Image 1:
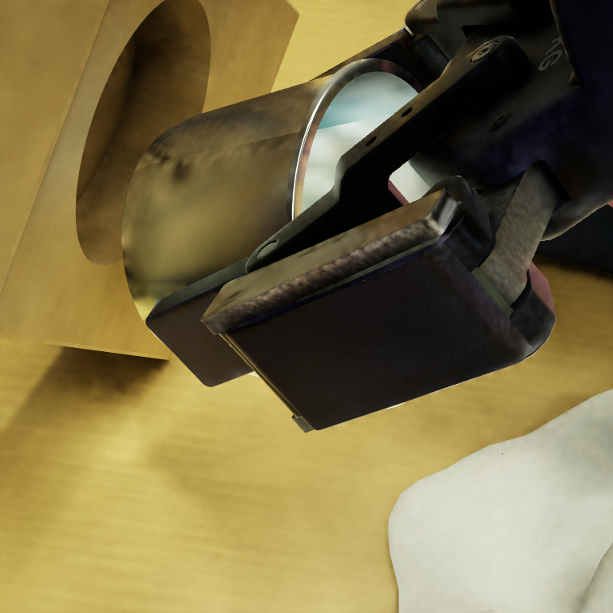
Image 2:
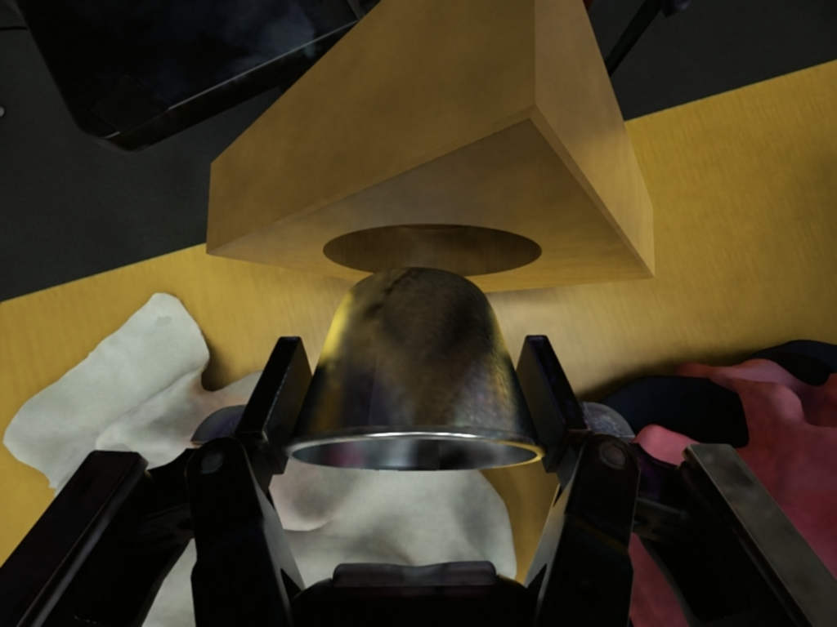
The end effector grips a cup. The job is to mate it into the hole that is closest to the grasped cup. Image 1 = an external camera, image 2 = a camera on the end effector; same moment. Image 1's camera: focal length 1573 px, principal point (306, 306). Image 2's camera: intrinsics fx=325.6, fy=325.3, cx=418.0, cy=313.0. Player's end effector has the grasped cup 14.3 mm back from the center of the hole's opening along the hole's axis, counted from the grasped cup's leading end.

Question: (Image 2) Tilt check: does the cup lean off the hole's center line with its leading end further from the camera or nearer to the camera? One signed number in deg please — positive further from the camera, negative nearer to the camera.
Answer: 26.8
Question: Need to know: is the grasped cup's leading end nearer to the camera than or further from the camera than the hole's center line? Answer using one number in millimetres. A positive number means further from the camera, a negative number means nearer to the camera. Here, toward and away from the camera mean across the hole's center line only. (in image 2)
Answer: 25.7
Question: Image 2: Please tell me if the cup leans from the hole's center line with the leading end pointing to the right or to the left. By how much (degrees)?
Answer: 0.9° left
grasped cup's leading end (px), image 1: (190, 240)
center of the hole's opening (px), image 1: (147, 132)
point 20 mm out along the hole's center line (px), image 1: (222, 159)
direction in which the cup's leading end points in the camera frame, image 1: [-0.84, 0.00, 0.53]
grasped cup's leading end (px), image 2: (415, 308)
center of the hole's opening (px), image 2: (430, 259)
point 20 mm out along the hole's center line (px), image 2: (430, 320)
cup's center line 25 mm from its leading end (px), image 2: (415, 367)
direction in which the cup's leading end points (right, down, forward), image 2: [0.00, -0.86, 0.51]
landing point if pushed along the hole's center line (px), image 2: (416, 273)
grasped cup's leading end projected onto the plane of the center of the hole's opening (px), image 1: (139, 221)
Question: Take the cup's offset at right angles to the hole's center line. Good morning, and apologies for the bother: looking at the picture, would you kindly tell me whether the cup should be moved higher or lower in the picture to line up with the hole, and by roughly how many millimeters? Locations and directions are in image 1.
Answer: Higher, by 21.1 mm
